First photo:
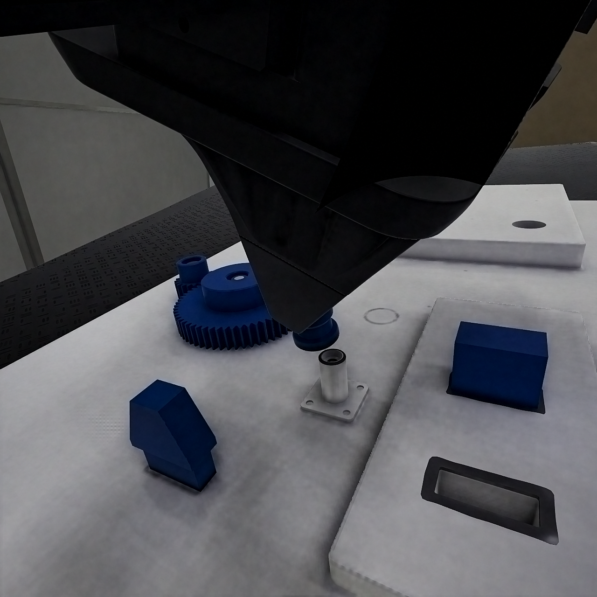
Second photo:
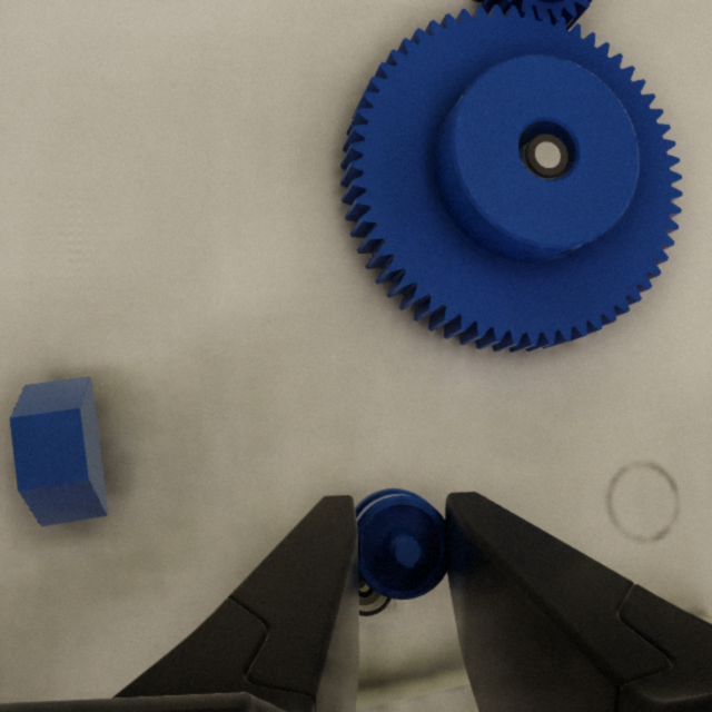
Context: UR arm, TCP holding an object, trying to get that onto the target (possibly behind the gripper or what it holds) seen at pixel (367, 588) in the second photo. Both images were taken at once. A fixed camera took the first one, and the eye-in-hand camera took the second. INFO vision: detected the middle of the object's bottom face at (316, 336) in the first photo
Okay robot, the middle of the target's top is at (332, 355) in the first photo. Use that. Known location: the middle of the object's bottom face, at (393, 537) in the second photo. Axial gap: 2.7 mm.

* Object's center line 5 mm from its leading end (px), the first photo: (313, 324)
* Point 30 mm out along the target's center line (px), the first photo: (324, 263)
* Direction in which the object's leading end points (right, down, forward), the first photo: [0.21, 0.82, 0.53]
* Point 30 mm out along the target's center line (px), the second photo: (422, 628)
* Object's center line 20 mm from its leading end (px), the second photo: (406, 551)
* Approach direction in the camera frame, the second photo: [-0.20, 0.12, 0.97]
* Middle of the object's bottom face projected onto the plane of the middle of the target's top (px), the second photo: (388, 536)
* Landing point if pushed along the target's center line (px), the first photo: (317, 344)
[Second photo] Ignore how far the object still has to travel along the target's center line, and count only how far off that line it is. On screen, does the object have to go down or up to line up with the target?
Down
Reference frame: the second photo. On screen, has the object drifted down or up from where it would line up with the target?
Up
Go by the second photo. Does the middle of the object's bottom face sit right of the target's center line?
Yes
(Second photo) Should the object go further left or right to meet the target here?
left
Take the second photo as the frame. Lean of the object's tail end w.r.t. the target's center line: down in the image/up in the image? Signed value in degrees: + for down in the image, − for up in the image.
-1
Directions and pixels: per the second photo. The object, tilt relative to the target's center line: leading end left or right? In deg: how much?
Right, 9°
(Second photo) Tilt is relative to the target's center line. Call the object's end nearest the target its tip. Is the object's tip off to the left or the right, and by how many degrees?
The right, 9°
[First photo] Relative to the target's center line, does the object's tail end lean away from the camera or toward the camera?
Toward
